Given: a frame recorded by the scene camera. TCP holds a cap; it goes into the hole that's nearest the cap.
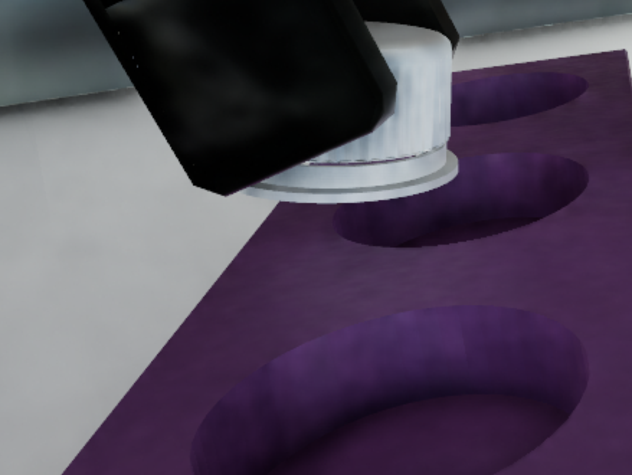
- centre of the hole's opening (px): (462, 195)
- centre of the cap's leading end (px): (339, 173)
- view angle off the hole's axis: 71.4°
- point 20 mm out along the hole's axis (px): (435, 44)
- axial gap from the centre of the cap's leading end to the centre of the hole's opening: 8.5 mm
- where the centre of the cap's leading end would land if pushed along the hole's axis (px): (353, 240)

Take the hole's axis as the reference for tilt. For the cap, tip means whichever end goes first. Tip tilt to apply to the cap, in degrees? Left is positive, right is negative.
-10.8°

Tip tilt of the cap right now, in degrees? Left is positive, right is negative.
+10.8°

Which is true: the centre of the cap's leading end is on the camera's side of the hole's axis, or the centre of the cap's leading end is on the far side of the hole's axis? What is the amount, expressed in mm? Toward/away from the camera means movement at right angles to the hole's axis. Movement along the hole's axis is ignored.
8.4 mm to the camera's side
